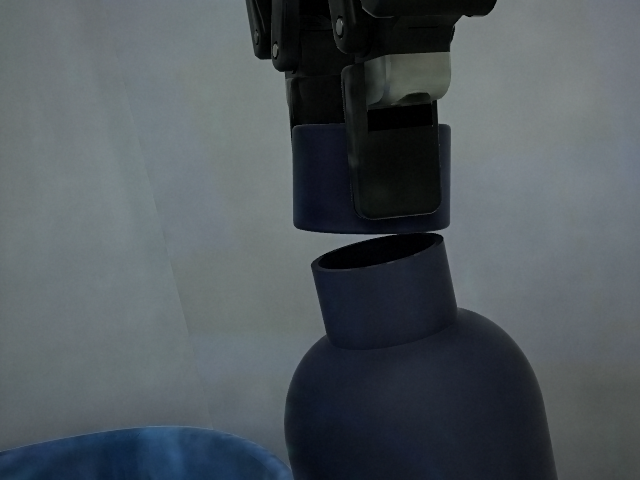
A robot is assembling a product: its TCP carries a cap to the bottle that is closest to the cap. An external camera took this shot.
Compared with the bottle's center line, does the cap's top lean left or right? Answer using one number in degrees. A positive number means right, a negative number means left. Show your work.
Lower end at [371, 226]
10 mm back along its center line: [371, 190]
If it were straight, that would be at [363, 191]
The difference has a component of 7.7 px right
At about 3.72 px/mm, that's 7.7 / 3.72 = 2.1 mm
Its top leans asin(2.1 / 10) = 12° that way, so its lower end points left
=> 12
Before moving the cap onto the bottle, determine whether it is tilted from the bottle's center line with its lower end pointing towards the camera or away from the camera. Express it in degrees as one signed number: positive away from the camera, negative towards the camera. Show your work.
If it were straight, the cap would be seen about 80° from end-on
It's seen about 85° from end-on
Its top leans 85 - 80 = 5° away from the camera, so its lower end points towards the camera
=> -5
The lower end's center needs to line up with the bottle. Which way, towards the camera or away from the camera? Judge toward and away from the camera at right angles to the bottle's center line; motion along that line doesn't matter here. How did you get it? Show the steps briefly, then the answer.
Lower end at [371, 226], bottle at [376, 250]
Gap along the axis ≈ 6.2 mm
Pushed straight on, it lands at [375, 248]
Its miss has a component of 2.2 px away from the camera
Scale that way ≈ 0.75 px/mm
Offset = 2.2 / 0.75 = 2.9 mm
=> Towards
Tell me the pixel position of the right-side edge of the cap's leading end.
[449, 226]
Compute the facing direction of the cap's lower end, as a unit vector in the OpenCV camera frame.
[0.01, 0.99, 0.11]
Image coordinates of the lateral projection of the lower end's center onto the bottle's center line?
[371, 228]
